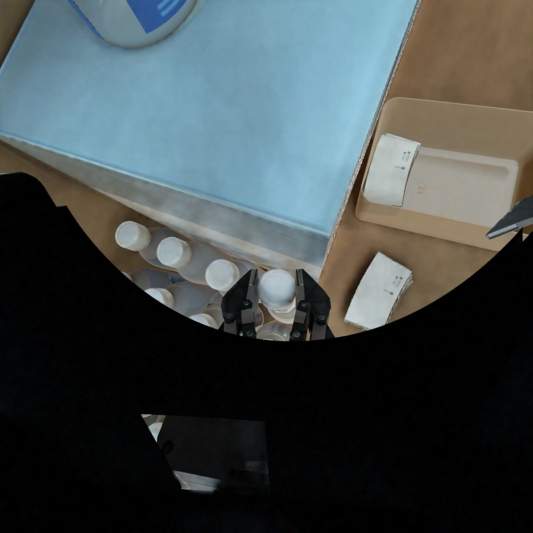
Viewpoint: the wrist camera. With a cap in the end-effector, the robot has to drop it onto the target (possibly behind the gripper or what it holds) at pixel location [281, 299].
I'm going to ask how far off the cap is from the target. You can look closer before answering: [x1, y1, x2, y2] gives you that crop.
[230, 260, 330, 360]
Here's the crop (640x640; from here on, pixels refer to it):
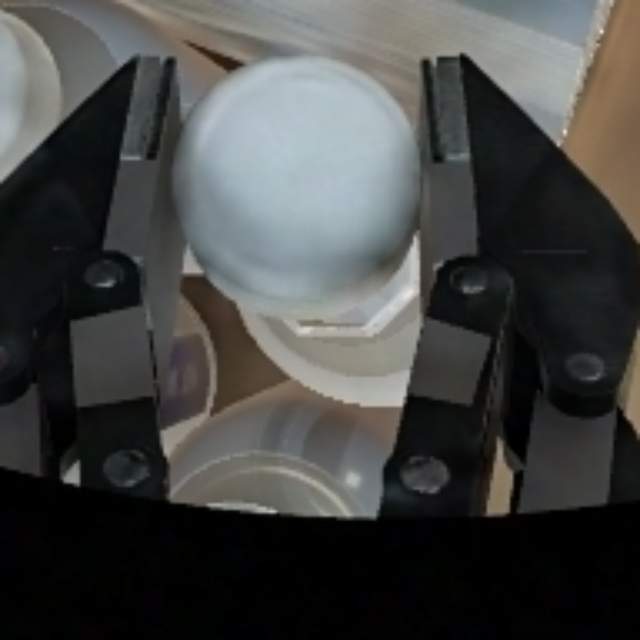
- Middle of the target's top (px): [332, 248]
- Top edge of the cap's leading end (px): [299, 85]
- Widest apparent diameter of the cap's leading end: 240 px
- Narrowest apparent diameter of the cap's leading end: 234 px
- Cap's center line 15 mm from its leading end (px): [296, 175]
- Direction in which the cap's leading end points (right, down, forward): [0.07, 0.31, 0.95]
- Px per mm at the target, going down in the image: 6.9
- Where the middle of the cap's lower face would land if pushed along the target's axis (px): [319, 206]

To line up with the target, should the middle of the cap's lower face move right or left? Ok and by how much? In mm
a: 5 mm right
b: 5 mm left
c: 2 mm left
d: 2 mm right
d

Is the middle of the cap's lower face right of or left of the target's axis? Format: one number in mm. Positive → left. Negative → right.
2

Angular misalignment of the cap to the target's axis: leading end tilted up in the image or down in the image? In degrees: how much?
Down, 9 degrees

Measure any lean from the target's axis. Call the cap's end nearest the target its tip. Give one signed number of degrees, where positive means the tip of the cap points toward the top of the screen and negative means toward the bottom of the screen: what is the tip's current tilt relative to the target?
-9

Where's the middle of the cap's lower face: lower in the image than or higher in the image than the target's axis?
Higher
